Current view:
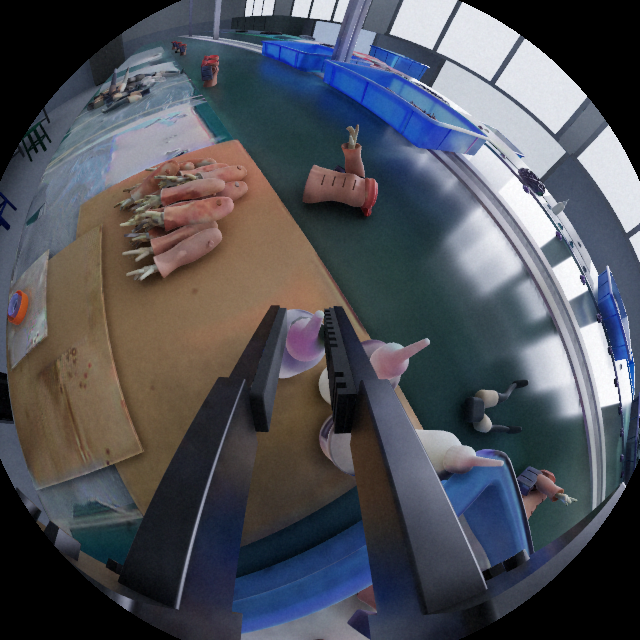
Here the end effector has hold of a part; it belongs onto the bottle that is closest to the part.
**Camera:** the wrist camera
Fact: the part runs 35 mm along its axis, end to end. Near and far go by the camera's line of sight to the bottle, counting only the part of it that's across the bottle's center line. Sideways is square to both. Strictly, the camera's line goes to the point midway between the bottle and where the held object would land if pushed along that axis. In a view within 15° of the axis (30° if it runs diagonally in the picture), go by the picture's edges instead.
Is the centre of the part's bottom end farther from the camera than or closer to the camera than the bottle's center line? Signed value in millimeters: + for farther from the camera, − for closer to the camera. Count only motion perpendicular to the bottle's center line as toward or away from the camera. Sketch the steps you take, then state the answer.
Leading end at (304, 343), bottle at (303, 329)
Gap along the axis ≈ 1.4 mm
Pushed straight on, it lands at (304, 344)
Its miss has a component of 13.0 px closer to the camera
Scale that way ≈ 2.15 px/mm
Offset = 13.0 / 2.15 = 6.0 mm
=> -6.0
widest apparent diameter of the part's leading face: 38 px
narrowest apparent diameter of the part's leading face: 36 px
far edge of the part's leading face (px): (312, 327)
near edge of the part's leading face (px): (296, 360)
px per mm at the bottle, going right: 2.2
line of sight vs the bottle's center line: 19 degrees
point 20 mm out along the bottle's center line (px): (311, 313)
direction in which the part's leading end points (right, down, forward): [-0.18, 0.34, 0.92]
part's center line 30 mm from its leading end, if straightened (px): (317, 320)
